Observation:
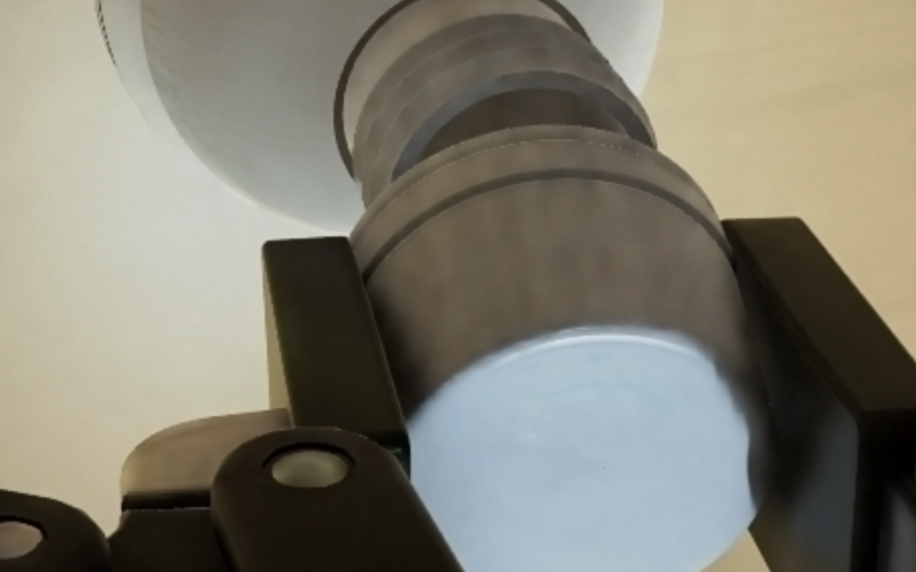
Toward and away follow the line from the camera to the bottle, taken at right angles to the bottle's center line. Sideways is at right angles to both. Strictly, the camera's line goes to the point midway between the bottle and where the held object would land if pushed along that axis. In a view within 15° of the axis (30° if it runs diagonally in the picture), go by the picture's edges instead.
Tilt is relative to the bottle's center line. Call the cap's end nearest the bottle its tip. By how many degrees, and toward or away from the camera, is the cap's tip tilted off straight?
6 degrees, toward the camera.
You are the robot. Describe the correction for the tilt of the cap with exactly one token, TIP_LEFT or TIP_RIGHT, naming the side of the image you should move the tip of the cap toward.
TIP_LEFT
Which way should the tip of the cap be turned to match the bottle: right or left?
Left
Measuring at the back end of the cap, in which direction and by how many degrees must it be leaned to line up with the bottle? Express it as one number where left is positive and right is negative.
-8°
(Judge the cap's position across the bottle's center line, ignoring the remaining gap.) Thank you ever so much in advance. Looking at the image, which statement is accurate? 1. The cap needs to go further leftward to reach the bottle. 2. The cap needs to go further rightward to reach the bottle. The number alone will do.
2
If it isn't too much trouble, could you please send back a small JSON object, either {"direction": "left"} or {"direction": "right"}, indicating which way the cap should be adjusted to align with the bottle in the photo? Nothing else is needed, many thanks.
{"direction": "right"}
